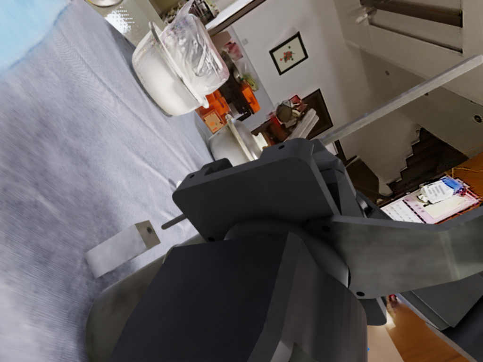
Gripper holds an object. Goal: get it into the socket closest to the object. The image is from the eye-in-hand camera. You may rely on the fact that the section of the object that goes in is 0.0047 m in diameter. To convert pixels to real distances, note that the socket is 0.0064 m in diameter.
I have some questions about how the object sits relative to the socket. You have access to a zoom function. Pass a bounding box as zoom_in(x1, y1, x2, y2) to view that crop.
zoom_in(120, 180, 220, 280)
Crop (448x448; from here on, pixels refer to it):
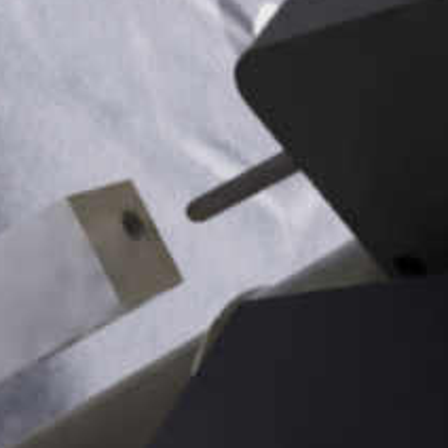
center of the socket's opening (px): (134, 226)
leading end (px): (190, 214)
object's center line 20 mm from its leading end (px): (283, 165)
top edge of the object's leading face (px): (185, 203)
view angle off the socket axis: 60°
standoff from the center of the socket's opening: 7 mm
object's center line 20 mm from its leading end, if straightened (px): (282, 161)
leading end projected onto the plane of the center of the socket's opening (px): (158, 233)

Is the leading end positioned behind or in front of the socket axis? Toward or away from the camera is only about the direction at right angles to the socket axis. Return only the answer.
behind

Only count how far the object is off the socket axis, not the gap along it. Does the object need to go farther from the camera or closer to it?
Closer to the camera, by 6 mm.

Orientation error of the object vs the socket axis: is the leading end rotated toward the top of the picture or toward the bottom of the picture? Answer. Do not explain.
up

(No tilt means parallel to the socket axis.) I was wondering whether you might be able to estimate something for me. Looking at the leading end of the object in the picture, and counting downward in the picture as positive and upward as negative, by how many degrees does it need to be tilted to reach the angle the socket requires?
+2°
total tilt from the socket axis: 2°
